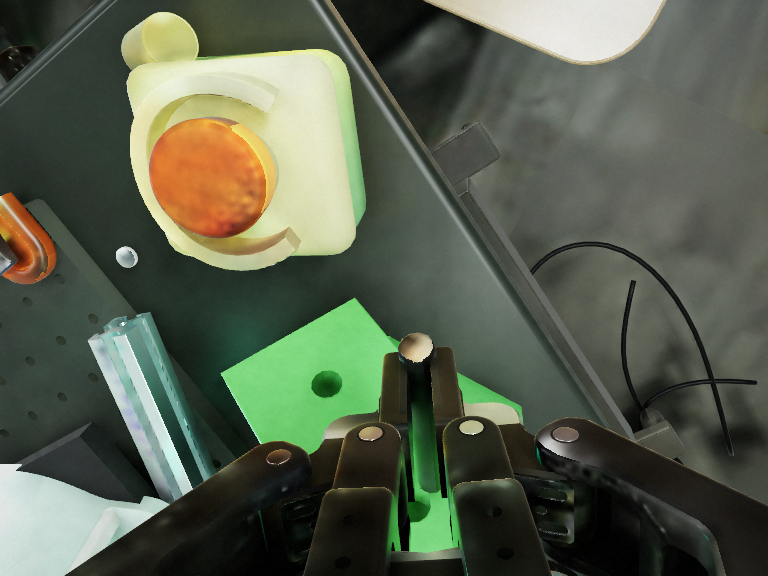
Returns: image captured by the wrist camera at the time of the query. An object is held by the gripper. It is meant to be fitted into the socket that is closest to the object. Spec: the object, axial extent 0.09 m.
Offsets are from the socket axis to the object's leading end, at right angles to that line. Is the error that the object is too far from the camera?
Yes
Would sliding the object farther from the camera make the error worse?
Yes
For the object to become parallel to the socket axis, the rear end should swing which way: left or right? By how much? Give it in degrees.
1° right
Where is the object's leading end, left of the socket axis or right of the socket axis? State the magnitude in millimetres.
8.0 mm right
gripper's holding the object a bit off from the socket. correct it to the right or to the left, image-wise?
to the left
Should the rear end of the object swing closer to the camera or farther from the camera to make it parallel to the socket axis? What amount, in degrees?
1° farther
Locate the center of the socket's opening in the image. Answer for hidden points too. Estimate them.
(412, 504)
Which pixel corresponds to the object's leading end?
(431, 482)
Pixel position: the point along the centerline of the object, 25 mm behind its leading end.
(428, 452)
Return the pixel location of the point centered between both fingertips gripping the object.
(420, 382)
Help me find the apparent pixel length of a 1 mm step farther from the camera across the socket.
2.7
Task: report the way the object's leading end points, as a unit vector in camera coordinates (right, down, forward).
[0.11, 0.62, 0.77]
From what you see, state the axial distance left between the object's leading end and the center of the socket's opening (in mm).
5.6
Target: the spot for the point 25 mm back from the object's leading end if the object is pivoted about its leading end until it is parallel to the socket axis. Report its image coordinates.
(428, 451)
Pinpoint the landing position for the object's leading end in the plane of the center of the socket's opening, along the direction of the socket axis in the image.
(432, 488)
